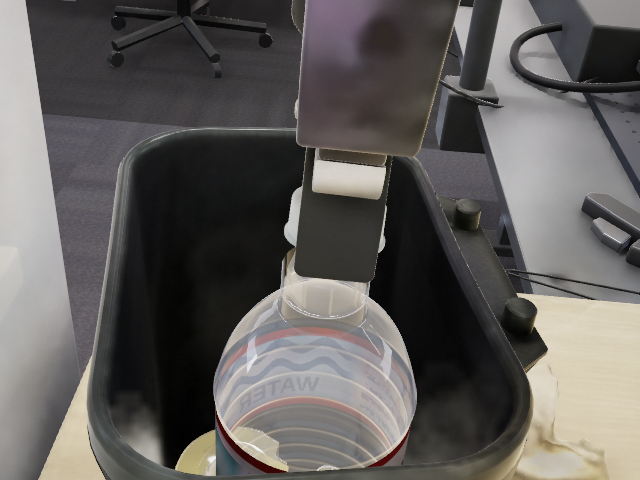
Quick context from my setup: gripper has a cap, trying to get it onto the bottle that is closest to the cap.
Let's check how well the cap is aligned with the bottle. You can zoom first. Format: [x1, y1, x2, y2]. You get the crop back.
[270, 170, 410, 310]
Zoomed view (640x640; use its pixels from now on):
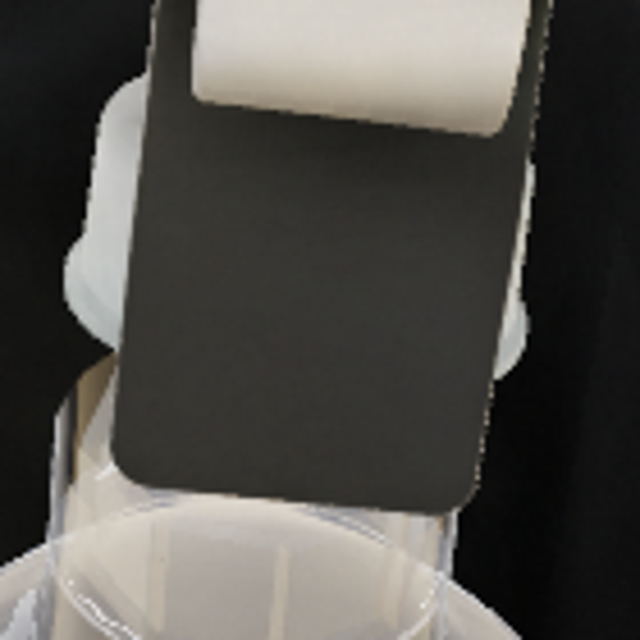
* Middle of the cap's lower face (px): (294, 309)
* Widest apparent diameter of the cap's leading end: 463 px
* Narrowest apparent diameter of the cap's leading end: 184 px
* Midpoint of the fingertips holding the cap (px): (296, 366)
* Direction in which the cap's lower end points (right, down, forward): [-0.12, 0.91, 0.40]
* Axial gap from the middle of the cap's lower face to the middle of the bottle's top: 3.5 mm
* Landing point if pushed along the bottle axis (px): (290, 354)
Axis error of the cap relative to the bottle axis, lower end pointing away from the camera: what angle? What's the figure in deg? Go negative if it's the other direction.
-12
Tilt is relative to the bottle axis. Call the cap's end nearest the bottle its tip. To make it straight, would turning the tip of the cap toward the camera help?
No
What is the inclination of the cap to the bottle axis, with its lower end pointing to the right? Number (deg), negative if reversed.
-2
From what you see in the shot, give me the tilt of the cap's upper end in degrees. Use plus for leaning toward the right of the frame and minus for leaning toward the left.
2°
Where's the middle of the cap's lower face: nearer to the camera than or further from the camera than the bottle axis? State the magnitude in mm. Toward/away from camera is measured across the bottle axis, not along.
Further, 9.2 mm
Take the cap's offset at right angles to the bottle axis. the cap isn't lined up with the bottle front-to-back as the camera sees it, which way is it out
back, away from the camera
